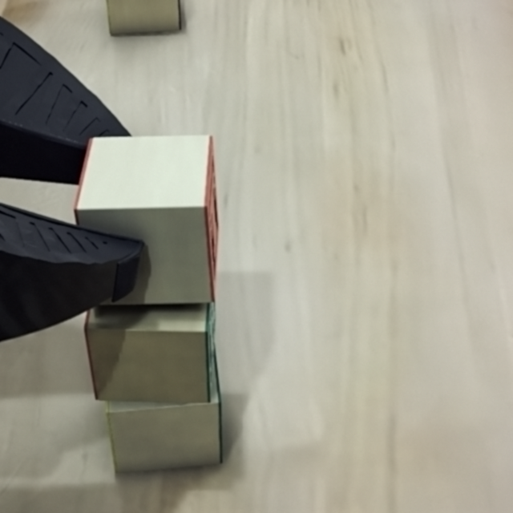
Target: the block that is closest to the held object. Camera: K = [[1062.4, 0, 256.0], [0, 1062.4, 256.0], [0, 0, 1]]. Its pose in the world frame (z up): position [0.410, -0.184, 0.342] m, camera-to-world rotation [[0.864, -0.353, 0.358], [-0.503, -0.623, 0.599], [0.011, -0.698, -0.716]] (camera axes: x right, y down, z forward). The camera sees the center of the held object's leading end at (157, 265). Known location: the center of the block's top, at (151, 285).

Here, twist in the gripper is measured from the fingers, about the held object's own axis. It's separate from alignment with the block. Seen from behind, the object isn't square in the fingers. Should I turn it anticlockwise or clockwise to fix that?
anticlockwise
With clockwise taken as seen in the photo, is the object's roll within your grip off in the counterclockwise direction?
No
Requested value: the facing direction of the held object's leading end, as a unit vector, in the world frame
[-0.02, -0.12, -0.99]
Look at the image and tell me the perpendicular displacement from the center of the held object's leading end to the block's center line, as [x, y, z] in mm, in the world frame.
[-3.2, -2.7, 0.0]
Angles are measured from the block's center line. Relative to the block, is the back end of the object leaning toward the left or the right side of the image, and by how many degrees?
Toward the left side, 1.7 degrees
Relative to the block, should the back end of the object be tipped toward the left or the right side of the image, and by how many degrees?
Toward the right side, 1.7 degrees
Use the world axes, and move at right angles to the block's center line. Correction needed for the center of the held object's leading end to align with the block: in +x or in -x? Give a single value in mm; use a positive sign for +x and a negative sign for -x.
-3.2
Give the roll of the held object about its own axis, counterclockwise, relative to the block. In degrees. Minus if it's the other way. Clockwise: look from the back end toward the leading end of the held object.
+0.9
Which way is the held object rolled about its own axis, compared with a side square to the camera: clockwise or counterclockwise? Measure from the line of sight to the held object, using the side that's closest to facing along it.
clockwise
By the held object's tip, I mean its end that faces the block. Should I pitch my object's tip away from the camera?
Yes.
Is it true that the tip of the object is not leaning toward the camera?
No
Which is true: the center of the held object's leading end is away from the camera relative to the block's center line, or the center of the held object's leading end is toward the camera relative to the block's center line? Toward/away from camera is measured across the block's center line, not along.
away
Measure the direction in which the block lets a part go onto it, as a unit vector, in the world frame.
[0.00, 0.00, -1.00]
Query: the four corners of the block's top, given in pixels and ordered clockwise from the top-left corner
(98, 242), (214, 245), (208, 332), (82, 328)
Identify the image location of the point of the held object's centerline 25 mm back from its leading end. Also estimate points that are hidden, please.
(147, 184)
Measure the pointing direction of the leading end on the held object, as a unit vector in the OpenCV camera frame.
[0.03, 0.77, 0.63]
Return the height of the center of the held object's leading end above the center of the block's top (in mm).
3.1 mm
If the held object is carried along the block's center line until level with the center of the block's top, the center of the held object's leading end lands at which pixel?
(158, 274)
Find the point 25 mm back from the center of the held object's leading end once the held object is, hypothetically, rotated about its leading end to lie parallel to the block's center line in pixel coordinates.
(151, 191)
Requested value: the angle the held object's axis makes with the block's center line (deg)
6.8 deg
